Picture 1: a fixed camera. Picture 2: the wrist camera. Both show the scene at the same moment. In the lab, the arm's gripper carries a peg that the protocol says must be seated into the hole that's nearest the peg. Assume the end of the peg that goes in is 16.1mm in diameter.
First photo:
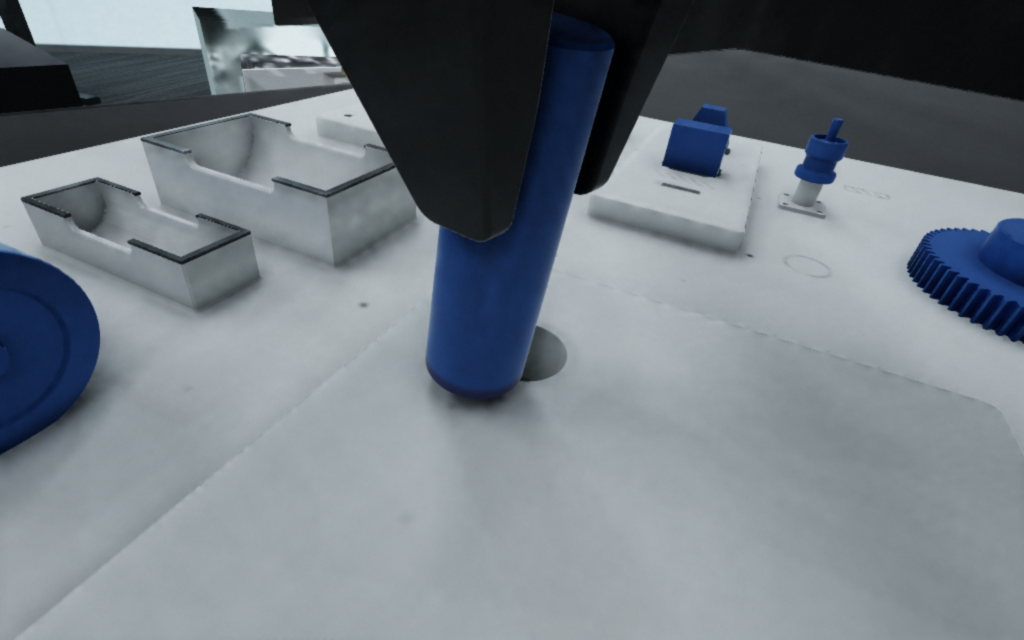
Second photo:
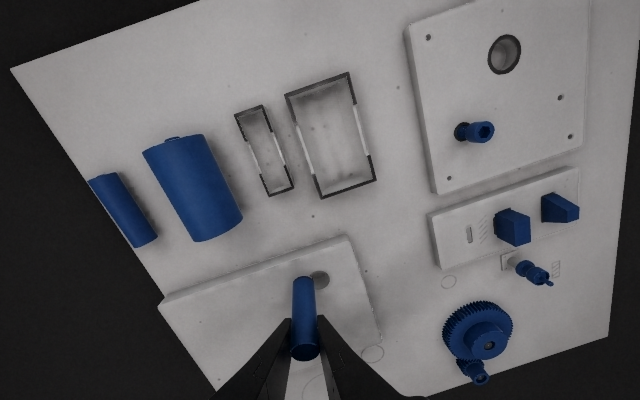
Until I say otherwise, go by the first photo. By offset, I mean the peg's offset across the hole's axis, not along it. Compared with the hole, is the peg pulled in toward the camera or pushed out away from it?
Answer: Pulled in

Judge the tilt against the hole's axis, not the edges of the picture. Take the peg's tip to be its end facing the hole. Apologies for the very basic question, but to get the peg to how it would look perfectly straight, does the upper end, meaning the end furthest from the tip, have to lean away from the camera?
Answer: Yes

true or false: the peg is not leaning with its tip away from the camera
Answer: false

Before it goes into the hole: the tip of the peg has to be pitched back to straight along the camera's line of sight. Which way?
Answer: Toward the lens

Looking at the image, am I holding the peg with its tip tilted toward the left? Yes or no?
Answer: Yes

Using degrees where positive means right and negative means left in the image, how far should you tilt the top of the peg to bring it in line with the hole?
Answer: -5°

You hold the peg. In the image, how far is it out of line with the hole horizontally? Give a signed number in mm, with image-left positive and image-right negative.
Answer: +7.7 mm
